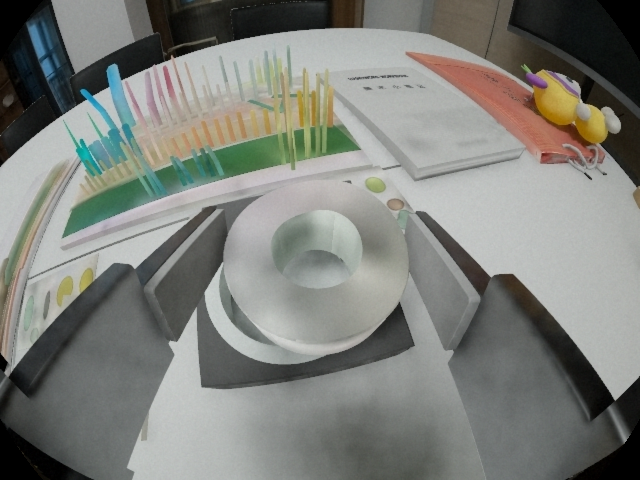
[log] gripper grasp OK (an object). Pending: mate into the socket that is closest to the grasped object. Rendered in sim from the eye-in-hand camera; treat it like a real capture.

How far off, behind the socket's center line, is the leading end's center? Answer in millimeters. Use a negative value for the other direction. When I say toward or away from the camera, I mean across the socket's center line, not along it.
-7.7

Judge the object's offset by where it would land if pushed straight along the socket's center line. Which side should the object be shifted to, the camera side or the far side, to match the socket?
The far side, 7.7 mm.

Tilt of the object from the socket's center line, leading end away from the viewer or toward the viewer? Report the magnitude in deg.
1° away

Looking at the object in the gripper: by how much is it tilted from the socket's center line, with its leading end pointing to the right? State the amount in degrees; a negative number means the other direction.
-1
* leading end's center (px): [317, 280]
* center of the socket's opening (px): [285, 276]
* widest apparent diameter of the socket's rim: 138 px
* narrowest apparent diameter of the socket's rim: 124 px
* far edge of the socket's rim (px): [277, 221]
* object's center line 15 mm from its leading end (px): [317, 264]
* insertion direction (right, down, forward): [0.01, 0.56, 0.83]
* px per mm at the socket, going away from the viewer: 1.9
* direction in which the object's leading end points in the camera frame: [-0.01, 0.55, 0.84]
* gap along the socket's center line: 5.7 mm
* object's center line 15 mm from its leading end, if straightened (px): [316, 264]
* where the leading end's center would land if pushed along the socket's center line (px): [317, 285]
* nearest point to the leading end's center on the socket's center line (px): [284, 270]
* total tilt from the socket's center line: 2°
